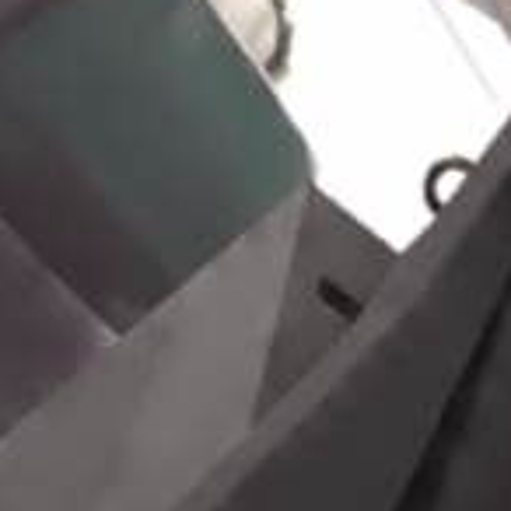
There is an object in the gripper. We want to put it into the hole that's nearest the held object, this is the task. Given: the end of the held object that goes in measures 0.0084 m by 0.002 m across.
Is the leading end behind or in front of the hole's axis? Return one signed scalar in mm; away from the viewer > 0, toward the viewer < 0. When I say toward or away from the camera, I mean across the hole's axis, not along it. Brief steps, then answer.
Leading end at [428, 210], hole at [347, 306]
Gap along the axis ≈ 13.8 mm
Pushed straight in, it lands at [349, 275]
Its miss has a component of 17.6 px away from the viewer
Scale that way ≈ 5.03 px/mm
Offset = 17.6 / 5.03 = 3.5 mm
=> +3.5
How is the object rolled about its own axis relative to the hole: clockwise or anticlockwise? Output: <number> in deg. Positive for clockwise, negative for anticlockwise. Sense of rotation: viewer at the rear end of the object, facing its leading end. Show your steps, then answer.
Across its leading end, its midline runs from [413, 189] to [443, 231]
Matched to the hole, that would run from [411, 194] to [444, 225]
So it's rolled about 25° clockwise
=> +25
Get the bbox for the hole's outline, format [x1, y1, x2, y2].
[318, 276, 376, 335]
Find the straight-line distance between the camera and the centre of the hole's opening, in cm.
13.0 cm
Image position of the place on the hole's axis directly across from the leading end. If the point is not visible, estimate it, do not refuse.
[429, 239]
